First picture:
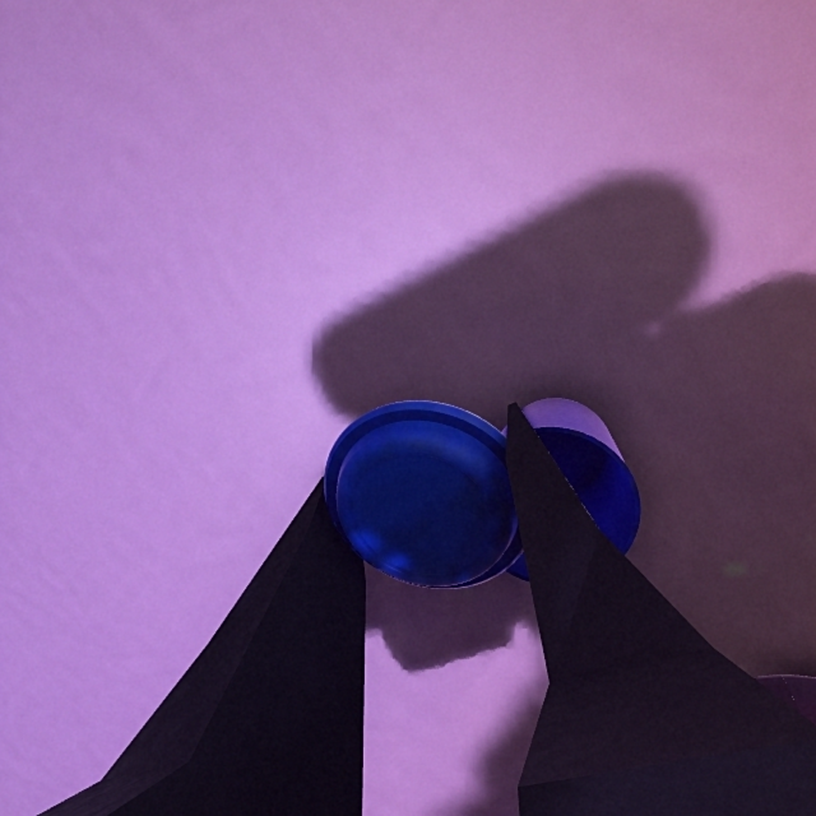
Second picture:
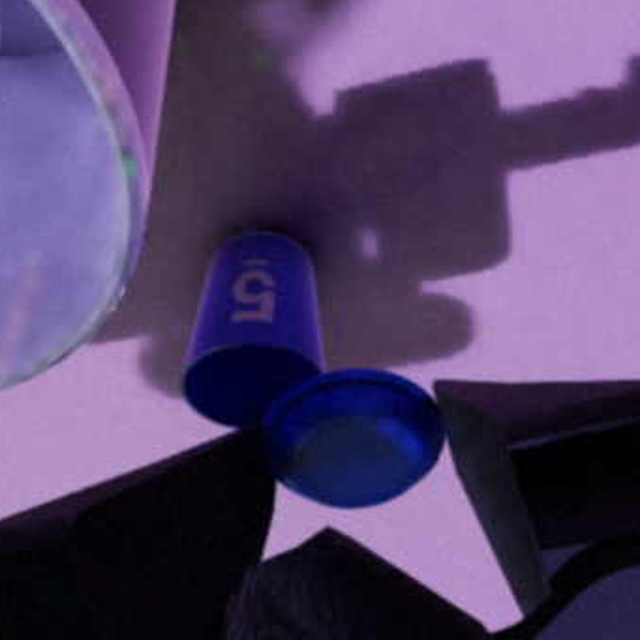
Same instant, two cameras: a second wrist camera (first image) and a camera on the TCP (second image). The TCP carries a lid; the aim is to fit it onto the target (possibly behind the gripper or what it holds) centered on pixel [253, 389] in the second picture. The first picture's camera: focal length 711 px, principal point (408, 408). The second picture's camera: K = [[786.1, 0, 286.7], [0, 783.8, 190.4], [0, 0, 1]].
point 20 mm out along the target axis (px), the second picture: (247, 478)
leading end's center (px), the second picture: (351, 434)
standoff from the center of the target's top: 6.1 mm
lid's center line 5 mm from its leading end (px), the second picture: (354, 453)
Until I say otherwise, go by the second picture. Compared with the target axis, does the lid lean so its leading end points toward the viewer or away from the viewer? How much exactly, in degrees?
11° away
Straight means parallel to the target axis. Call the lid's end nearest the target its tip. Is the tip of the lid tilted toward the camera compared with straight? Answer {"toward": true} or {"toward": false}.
{"toward": false}
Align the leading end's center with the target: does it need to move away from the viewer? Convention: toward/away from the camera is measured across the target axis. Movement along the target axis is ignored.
no
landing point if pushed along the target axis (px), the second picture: (350, 409)
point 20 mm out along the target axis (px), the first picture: (547, 558)
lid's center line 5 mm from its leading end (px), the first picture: (422, 510)
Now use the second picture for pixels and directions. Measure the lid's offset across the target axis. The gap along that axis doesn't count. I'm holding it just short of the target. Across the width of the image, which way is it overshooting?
To the right.
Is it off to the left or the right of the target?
right
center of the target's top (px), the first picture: (551, 508)
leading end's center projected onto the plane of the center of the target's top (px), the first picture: (435, 483)
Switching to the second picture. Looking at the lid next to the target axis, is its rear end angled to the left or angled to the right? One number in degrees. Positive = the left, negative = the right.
-3
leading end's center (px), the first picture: (429, 495)
